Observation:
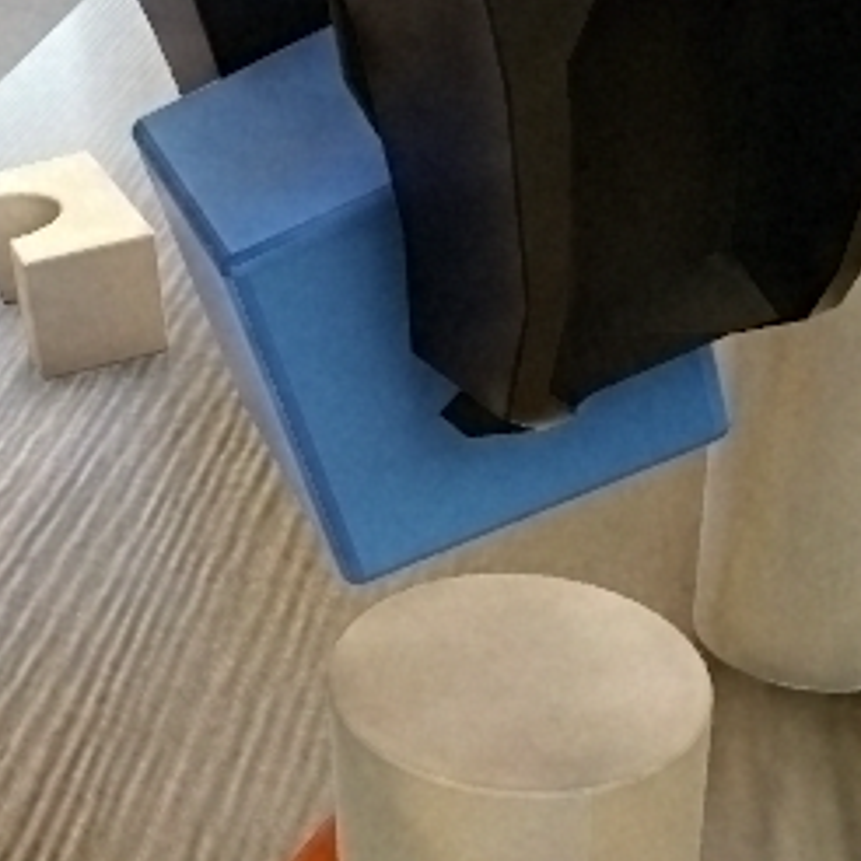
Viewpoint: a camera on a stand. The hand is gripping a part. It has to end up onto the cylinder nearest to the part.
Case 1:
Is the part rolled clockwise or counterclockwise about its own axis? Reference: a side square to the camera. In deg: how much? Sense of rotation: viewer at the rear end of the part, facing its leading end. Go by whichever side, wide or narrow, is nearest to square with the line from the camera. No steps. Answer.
12° counterclockwise
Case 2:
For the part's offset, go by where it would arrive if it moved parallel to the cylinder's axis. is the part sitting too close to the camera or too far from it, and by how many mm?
too far from the camera, 4 mm
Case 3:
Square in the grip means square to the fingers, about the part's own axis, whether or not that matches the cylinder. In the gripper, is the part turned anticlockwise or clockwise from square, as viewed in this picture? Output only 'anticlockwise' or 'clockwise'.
clockwise
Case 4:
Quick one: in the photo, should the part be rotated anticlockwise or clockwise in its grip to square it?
It should be rotated anticlockwise in its grip.
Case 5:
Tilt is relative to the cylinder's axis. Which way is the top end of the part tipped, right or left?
It's tipped left.
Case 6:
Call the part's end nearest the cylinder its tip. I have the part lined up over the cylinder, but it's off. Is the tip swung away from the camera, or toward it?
Away from the camera.
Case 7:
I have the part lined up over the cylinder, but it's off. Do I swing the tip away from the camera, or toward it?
Toward the camera.
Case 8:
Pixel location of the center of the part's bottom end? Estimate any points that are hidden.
(458, 417)
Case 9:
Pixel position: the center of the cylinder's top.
(511, 670)
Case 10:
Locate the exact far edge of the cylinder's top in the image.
(507, 568)
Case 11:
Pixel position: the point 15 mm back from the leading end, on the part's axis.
(407, 260)
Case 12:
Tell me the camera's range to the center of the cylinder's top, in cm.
13.9 cm
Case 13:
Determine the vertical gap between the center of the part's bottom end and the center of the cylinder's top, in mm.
21
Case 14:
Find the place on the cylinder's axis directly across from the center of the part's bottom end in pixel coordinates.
(508, 445)
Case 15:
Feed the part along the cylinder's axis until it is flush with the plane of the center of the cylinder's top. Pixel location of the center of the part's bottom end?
(464, 636)
